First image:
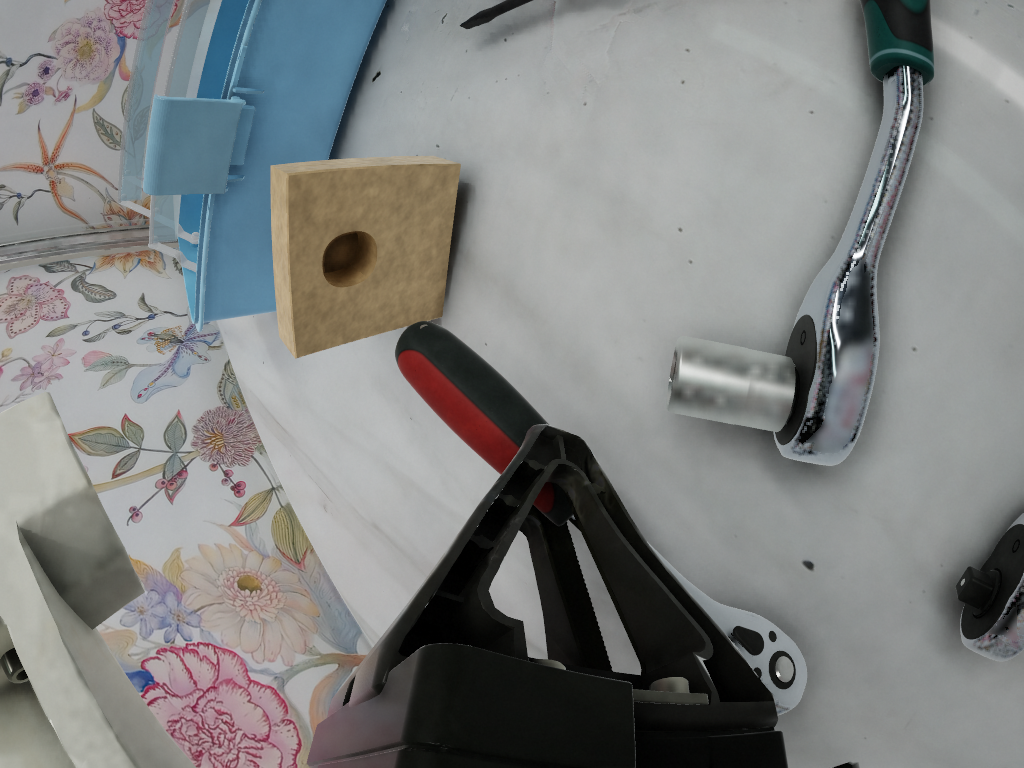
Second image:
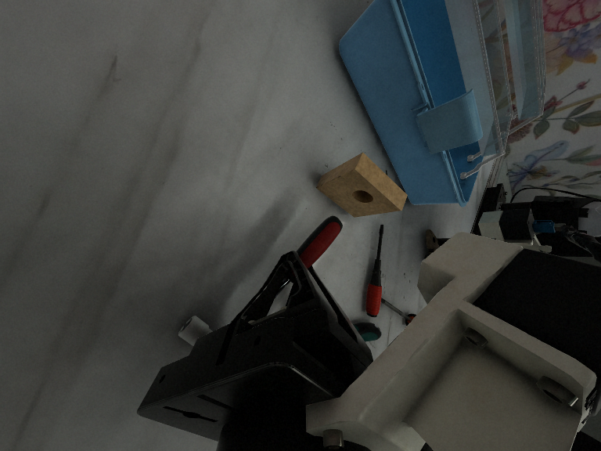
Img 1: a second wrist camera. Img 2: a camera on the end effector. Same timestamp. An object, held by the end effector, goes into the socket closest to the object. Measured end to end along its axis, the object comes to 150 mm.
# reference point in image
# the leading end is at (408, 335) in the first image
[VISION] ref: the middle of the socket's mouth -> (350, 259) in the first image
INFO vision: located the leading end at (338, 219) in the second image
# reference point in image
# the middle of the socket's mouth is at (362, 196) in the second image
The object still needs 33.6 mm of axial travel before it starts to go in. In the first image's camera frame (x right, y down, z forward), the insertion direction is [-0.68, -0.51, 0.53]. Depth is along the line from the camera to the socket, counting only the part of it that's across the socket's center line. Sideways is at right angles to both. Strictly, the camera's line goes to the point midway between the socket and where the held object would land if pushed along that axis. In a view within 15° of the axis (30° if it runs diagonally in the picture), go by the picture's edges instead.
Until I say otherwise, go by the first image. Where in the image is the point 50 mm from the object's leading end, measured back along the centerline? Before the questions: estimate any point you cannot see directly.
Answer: (530, 458)

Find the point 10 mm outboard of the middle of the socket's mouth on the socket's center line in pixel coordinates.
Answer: (364, 269)

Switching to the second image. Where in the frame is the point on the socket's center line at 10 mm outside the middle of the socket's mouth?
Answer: (358, 205)

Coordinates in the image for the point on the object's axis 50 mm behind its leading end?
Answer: (300, 260)

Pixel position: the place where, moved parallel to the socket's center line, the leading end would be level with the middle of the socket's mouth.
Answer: (351, 189)

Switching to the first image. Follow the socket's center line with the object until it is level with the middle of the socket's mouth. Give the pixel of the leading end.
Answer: (357, 292)

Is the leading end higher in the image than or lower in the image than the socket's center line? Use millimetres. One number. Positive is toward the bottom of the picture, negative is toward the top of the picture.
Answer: 7

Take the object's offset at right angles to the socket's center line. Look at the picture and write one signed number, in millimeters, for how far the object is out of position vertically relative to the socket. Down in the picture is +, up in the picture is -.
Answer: +7 mm

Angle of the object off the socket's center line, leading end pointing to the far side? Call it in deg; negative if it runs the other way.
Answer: -16

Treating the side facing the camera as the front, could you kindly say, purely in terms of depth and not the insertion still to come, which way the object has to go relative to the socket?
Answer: Toward the front

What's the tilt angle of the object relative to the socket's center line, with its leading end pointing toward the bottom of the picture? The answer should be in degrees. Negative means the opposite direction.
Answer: -6

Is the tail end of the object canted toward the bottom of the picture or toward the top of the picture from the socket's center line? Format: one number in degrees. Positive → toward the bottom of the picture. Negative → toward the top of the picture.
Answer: 6

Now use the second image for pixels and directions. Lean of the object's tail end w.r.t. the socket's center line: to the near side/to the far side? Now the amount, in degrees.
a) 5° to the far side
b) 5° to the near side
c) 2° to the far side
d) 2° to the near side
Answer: d

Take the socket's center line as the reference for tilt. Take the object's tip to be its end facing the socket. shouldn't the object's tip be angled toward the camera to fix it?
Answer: yes
